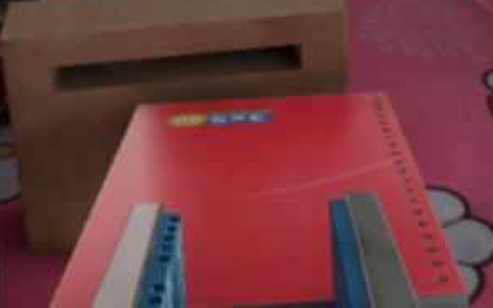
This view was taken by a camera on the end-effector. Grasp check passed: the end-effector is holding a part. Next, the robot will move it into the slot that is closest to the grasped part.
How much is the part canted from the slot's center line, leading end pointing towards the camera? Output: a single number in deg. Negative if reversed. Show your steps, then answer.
Leading end at [262, 106]
50 mm back along its center line: [261, 164]
If it were straight, that would be at [284, 201]
The difference has a component of 37.5 px closer to the camera
At about 3.06 px/mm, that's 37.5 / 3.06 = 12.3 mm
Its rear end leans asin(12.3 / 50) = 14° that way, so its leading end points farther from the camera
Answer: -14
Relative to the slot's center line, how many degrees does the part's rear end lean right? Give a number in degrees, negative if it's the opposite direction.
-6
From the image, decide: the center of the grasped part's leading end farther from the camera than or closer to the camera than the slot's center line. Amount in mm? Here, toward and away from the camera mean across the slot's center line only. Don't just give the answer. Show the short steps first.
Leading end at [262, 106], slot at [179, 67]
Gap along the axis ≈ 18.6 mm
Pushed straight in, it lands at [255, 78]
Its miss has a component of 24.4 px farther from the camera
Scale that way ≈ 2.59 px/mm
Offset = 24.4 / 2.59 = 9.4 mm
Answer: farther, 9.4 mm
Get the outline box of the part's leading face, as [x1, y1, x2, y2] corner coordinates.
[138, 91, 385, 122]
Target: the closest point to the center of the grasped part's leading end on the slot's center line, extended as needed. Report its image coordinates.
[181, 95]
